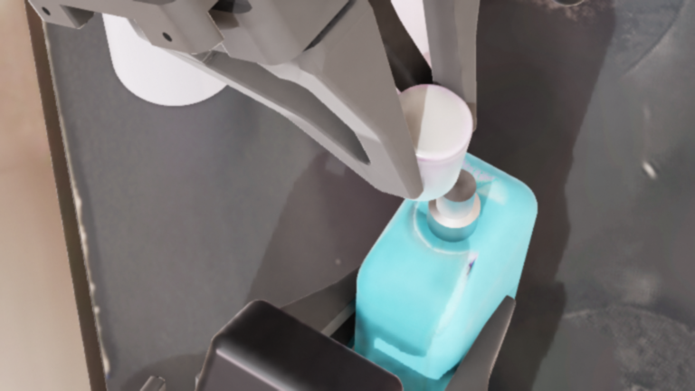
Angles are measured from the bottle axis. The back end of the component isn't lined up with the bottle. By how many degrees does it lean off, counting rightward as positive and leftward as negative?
+4.3°
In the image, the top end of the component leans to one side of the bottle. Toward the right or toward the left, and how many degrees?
Toward the right, 4.3°
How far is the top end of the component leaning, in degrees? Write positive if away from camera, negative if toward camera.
-1.6°
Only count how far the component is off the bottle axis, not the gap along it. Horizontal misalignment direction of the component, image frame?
left
